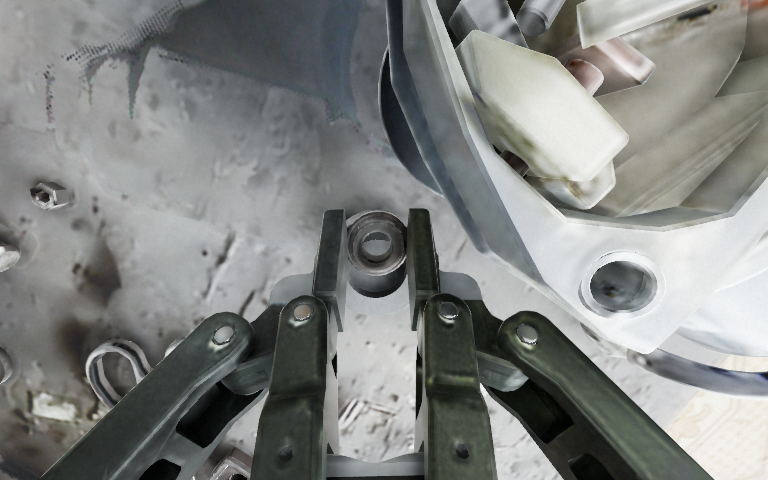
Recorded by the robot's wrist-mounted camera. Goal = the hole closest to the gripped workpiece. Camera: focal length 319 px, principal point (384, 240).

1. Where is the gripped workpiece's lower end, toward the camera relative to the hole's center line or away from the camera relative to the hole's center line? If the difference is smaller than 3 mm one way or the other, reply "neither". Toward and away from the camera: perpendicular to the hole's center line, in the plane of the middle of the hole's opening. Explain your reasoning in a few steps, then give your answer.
Leading end at (377, 241), hole at (376, 269)
Gap along the axis ≈ 2.1 mm
Pushed straight in, it lands at (377, 240)
Its miss has a component of 29.2 px toward the camera
Scale that way ≈ 2.31 px/mm
Offset = 29.2 / 2.31 = 12.6 mm
=> toward
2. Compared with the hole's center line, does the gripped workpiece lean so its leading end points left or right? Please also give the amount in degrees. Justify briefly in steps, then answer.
Leading end at (377, 241)
10 mm back along its center line: (377, 246)
If it were straight, that would be at (377, 248)
The difference has a component of 0.1 px left
At about 2.7 px/mm, that's 0.1 / 2.7 = 0.0 mm
Its back end leans asin(0.0 / 10) = 0° that way
=> 0°
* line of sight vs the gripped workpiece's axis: 11°
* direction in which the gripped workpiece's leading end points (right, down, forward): [-0.02, -0.18, 0.98]
